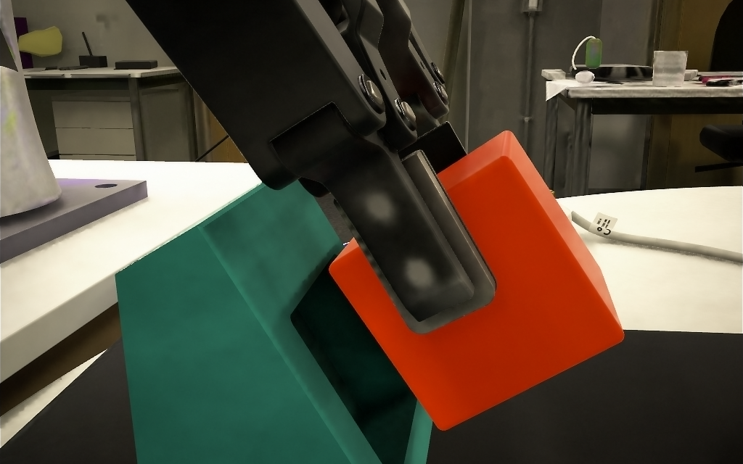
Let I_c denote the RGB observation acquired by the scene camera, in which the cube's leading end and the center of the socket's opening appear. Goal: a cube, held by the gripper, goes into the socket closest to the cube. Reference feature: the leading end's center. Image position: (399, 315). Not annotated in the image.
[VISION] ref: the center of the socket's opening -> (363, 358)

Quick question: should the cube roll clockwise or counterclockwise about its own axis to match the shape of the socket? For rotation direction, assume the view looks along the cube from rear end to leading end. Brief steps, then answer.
Across its leading end, its midline runs from (348, 241) to (449, 388)
Matched to the socket, that would run from (347, 241) to (450, 386)
So it's rolled about 2° clockwise
=> counterclockwise
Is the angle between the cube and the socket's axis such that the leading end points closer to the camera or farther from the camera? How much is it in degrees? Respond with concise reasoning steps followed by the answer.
If it were straight, the cube would be seen about 72° from end-on
It's seen about 70° from end-on
Its rear end leans 72 - 70 = 2° closer to the camera, so its leading end points farther from the camera
=> farther, 2°
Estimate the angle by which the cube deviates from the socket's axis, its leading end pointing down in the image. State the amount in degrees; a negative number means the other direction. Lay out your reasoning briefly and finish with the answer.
Leading end at (399, 315)
30 mm back along its center line: (493, 260)
If it were straight, that would be at (497, 266)
The difference has a component of 7.0 px up in the image
At about 3.87 px/mm, that's 7.0 / 3.87 = 1.8 mm
Its rear end leans asin(1.8 / 30) = 3° that way, so its leading end points down in the image
=> 3
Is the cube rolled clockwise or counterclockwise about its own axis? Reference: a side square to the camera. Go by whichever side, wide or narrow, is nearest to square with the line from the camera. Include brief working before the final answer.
Across its leading end, its midline runs from (348, 241) to (449, 388)
Square to the camera, that would run from (354, 237) to (446, 396)
So it's rolled about 14° counterclockwise
=> counterclockwise
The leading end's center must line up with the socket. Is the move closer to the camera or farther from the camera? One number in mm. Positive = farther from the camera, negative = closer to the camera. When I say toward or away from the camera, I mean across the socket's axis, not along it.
-3.2
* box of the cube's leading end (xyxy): [323, 219, 457, 435]
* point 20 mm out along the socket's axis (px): (427, 327)
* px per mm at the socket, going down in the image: 3.7
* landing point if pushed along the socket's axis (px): (357, 336)
